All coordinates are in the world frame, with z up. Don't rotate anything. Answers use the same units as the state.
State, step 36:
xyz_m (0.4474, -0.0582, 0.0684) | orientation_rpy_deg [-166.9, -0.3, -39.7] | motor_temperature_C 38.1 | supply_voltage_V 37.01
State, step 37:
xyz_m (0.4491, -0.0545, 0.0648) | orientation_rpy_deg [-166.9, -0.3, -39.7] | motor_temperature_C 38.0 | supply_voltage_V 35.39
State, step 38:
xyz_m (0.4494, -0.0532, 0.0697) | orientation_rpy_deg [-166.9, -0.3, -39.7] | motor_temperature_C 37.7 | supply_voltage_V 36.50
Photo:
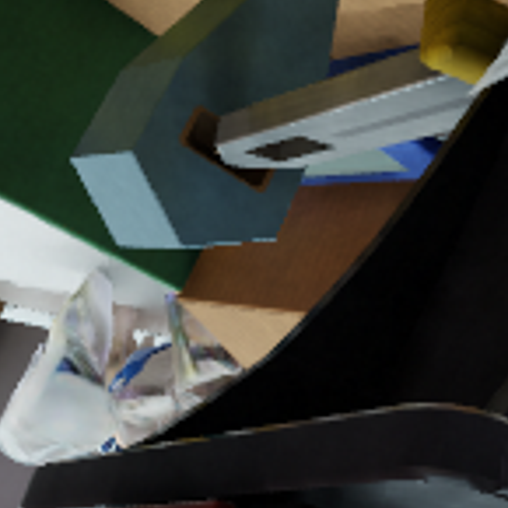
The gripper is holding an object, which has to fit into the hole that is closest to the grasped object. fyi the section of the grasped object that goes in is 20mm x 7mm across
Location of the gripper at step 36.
(0.4474, -0.0582, 0.0684)
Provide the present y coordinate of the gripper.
-0.0532
